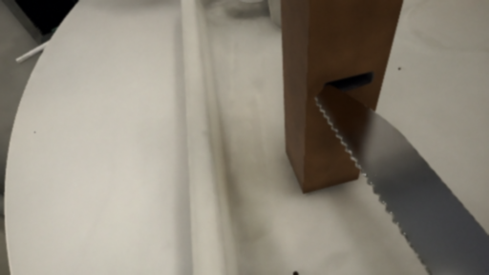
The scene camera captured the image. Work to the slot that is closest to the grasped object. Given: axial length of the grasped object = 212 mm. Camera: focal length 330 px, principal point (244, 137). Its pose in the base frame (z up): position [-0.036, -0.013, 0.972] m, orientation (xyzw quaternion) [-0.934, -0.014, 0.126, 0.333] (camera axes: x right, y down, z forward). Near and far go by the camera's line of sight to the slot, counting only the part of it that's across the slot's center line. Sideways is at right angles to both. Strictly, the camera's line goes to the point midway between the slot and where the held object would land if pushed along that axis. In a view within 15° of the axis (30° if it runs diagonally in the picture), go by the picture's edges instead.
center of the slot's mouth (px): (348, 84)
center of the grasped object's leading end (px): (325, 86)
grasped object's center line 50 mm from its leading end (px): (421, 216)
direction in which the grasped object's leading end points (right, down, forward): [-0.30, -0.71, 0.64]
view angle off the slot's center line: 48 degrees
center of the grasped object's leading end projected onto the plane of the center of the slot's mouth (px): (321, 79)

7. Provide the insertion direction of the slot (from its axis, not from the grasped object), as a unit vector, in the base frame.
[-0.34, 0.94, 0.00]

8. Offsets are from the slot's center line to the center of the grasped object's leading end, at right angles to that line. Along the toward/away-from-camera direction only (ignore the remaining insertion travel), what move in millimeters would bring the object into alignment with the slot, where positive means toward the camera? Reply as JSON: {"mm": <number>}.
{"mm": -9.8}

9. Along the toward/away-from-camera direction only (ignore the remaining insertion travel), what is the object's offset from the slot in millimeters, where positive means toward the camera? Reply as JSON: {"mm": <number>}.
{"mm": 9.8}

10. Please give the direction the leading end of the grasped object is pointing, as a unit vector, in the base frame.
[-0.40, 0.92, 0.04]

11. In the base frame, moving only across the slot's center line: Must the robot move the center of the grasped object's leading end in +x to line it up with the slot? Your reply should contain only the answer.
yes

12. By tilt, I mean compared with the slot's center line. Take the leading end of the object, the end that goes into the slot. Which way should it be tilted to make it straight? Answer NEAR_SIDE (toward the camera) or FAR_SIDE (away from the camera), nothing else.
FAR_SIDE

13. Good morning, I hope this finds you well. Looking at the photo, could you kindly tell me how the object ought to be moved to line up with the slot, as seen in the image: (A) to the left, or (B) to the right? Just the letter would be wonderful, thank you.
B

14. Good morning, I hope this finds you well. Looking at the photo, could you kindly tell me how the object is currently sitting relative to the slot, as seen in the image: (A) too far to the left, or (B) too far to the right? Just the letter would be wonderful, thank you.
A
